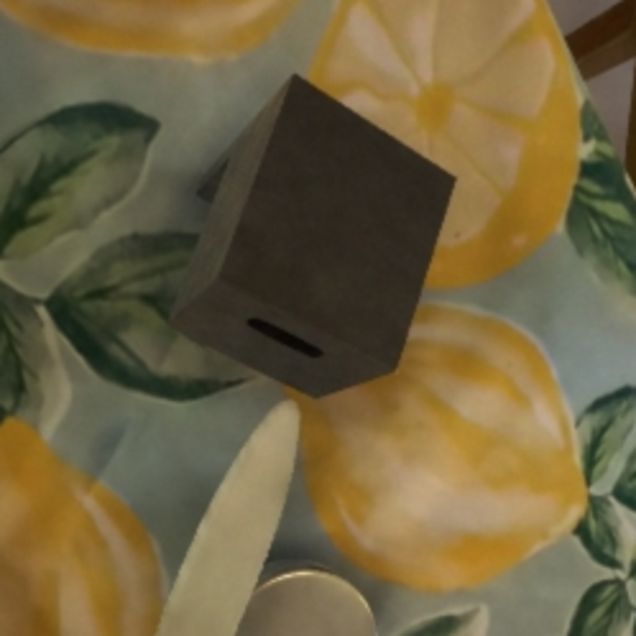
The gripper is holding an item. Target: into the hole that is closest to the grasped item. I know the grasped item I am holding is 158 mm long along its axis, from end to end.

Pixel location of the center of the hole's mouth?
(285, 338)
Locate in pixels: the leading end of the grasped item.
(292, 400)
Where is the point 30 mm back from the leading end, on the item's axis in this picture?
(218, 575)
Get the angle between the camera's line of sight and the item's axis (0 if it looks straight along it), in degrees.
80°
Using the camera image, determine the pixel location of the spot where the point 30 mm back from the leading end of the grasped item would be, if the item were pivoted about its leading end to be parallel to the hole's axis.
(230, 581)
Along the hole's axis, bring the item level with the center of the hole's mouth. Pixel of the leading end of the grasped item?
(306, 356)
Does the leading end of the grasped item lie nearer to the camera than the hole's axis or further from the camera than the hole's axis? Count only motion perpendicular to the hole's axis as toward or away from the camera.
further
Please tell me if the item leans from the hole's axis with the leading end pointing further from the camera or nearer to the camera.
nearer
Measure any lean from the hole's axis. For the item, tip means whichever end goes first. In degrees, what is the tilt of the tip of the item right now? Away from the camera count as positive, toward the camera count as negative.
-10°
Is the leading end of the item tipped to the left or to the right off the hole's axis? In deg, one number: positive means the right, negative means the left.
4
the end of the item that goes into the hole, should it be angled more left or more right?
left
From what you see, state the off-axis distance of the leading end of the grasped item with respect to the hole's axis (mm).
5.8 mm
